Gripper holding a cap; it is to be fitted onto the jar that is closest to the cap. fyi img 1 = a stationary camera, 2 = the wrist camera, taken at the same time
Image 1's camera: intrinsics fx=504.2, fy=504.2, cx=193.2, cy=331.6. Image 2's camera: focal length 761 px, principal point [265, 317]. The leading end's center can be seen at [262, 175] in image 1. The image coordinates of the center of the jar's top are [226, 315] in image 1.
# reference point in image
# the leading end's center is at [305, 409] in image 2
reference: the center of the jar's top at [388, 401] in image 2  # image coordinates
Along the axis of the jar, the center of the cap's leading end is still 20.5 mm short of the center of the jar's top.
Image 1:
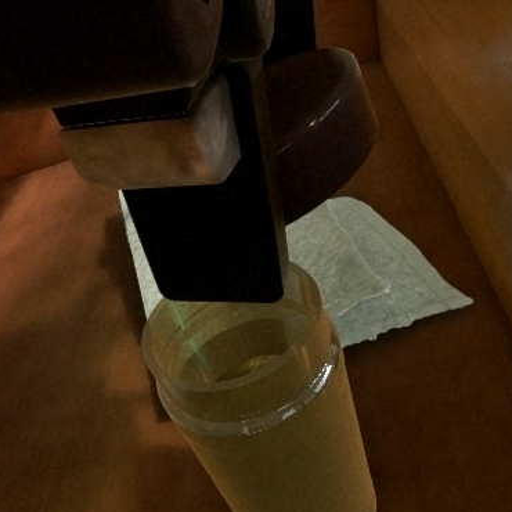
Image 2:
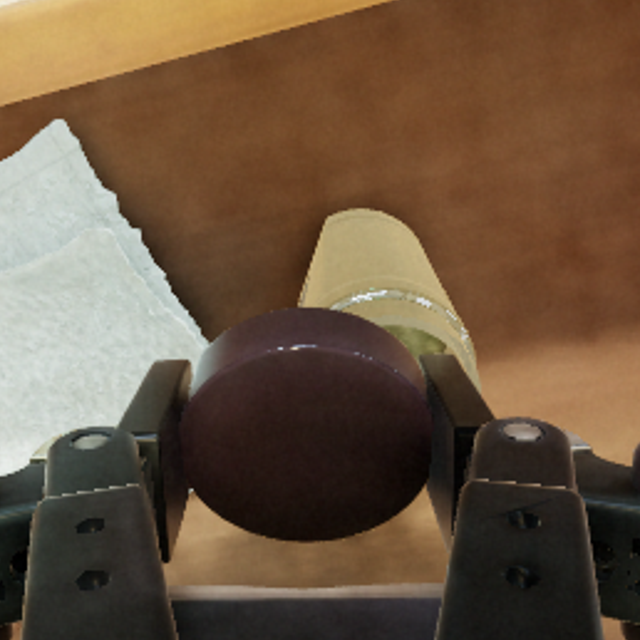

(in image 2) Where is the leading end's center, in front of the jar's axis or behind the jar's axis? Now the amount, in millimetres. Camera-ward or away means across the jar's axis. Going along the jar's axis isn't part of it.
10.9 mm in front
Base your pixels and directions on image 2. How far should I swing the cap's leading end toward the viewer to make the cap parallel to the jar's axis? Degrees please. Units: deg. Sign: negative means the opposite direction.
-11
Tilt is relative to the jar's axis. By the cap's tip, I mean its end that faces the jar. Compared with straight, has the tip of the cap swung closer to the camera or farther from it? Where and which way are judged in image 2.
closer
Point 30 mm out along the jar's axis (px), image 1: [175, 189]
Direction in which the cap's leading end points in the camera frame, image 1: [0.50, 0.66, 0.56]
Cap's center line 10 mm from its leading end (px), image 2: [306, 446]
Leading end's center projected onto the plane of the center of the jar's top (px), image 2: [305, 362]
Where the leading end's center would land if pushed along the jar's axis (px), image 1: [284, 258]
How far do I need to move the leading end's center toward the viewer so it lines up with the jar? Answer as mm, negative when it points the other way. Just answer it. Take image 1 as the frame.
11.9
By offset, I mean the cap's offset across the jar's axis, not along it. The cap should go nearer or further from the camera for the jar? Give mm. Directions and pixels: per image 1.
Nearer, 11.9 mm.
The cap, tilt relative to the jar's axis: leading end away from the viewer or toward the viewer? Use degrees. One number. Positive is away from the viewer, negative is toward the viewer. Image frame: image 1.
-4
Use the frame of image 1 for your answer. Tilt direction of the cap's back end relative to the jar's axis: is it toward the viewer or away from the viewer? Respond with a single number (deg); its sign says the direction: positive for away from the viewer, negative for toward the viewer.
4
